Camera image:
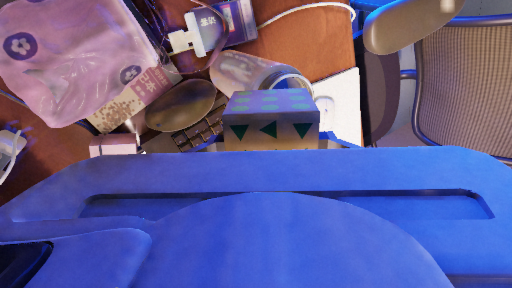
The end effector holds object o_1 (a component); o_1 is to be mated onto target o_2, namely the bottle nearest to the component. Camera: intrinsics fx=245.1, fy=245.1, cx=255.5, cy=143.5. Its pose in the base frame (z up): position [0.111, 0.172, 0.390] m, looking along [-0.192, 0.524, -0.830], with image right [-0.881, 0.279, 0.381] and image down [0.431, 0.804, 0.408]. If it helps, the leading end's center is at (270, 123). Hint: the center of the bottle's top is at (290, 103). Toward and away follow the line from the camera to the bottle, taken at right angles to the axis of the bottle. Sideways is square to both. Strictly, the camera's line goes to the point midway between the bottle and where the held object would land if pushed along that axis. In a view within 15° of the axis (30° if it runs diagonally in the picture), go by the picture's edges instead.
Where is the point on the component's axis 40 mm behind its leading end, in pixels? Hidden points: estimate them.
(271, 144)
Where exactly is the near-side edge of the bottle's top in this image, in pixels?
(269, 89)
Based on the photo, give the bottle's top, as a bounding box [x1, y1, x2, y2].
[263, 74, 314, 130]
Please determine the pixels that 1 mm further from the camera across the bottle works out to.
0.9
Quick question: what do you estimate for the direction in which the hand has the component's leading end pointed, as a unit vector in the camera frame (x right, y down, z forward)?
[0.05, -0.44, 0.90]
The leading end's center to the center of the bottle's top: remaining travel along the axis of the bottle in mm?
22.1 mm
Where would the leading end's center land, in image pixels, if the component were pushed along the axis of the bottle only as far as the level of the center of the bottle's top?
(260, 115)
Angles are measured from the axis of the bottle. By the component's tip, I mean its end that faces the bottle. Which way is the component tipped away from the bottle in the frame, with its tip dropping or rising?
rising
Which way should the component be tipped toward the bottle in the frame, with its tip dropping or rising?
dropping
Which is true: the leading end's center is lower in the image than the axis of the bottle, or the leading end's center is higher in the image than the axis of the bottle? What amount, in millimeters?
lower, 23.5 mm
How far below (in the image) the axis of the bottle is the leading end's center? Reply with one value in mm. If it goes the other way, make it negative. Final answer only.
23.5
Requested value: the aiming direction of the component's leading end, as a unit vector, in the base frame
[-0.40, 0.13, -0.91]
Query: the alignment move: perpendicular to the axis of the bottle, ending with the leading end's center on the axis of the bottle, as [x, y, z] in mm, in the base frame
[-31.3, 2.7, 0.0]
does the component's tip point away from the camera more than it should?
yes
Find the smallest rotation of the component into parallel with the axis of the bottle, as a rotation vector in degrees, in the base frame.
[-8, -24, 0]
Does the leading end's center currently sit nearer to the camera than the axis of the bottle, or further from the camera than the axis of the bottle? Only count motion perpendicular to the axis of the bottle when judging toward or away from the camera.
nearer
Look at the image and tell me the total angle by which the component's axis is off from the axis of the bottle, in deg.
25°
